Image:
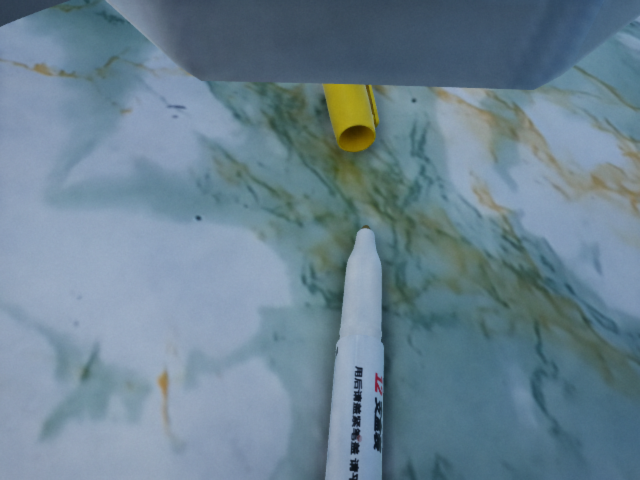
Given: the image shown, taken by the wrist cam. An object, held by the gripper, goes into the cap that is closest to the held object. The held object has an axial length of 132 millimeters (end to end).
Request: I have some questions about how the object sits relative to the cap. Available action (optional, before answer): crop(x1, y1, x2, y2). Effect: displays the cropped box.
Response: crop(240, 50, 520, 330)
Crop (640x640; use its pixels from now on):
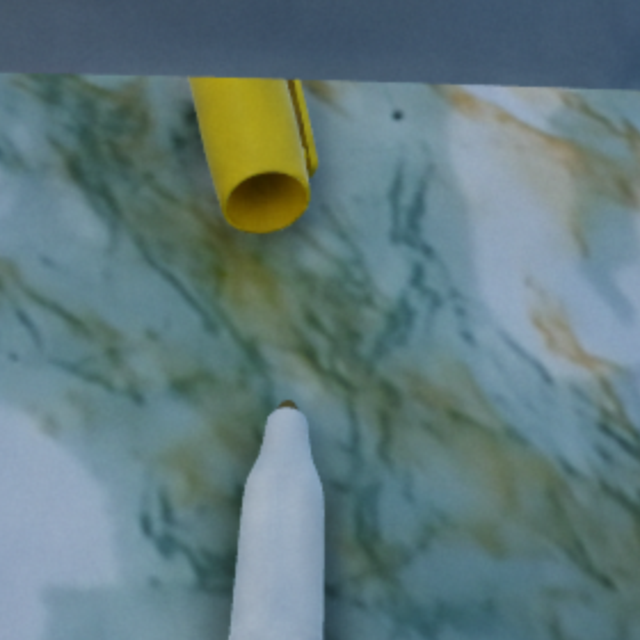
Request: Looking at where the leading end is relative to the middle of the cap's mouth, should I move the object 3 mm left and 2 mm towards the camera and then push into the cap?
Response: No. That move goes the wrong way. Swing the object's tail end 12° right and 4° away from the camera, pivoting on its leading end. Shift the object 3 mm right and 2 mm towards the camera. Then push it straight in.
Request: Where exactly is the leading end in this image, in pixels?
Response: (288, 401)
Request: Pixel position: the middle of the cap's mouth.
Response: (266, 202)
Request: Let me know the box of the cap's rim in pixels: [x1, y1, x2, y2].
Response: [226, 173, 305, 231]
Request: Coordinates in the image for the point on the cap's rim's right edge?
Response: (305, 193)
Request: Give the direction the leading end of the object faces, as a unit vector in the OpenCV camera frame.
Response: [0.09, -0.79, 0.61]
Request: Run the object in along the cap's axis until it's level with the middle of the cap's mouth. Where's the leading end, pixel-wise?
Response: (247, 218)
